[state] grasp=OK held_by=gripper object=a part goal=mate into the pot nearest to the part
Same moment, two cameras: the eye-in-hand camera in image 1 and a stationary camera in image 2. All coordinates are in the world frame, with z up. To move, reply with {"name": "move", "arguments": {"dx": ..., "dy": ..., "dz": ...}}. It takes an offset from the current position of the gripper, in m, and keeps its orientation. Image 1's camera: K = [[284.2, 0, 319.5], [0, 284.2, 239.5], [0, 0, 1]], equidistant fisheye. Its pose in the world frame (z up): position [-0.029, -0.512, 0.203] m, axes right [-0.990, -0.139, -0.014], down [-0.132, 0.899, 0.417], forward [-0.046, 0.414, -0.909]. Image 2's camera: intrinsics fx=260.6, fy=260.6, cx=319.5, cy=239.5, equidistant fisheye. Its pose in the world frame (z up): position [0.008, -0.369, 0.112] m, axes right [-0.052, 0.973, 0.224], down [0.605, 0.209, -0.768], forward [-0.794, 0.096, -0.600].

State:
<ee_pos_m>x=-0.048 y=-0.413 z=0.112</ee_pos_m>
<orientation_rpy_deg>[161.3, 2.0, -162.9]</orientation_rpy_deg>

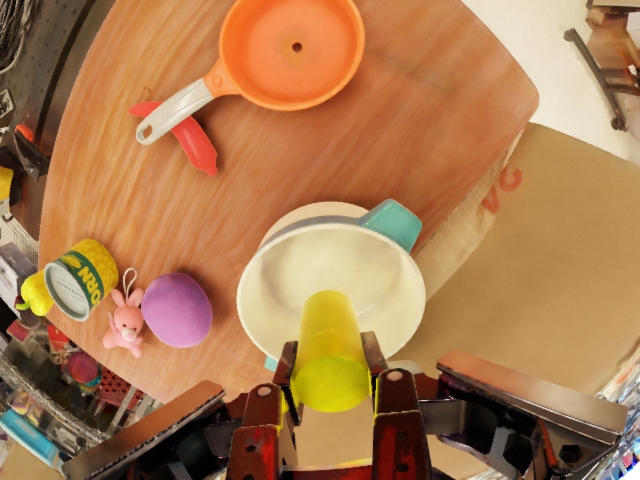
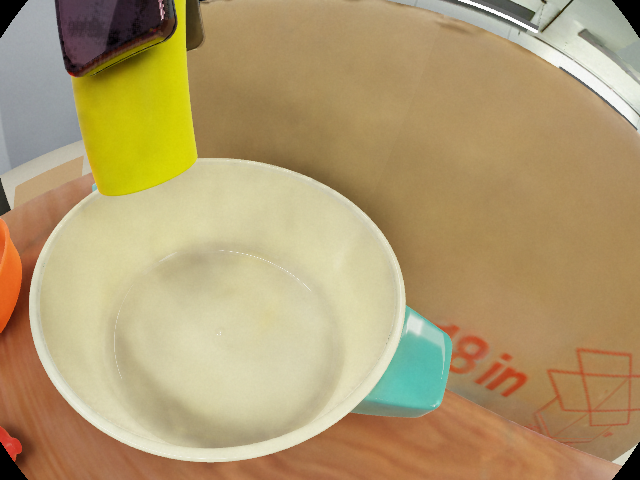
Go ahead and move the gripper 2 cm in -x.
{"name": "move", "arguments": {"dx": -0.020, "dy": 0.000, "dz": 0.000}}
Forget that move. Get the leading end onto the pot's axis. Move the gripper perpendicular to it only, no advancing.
{"name": "move", "arguments": {"dx": -0.005, "dy": 0.018, "dz": 0.000}}
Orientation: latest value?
[161.3, 2.0, -162.9]
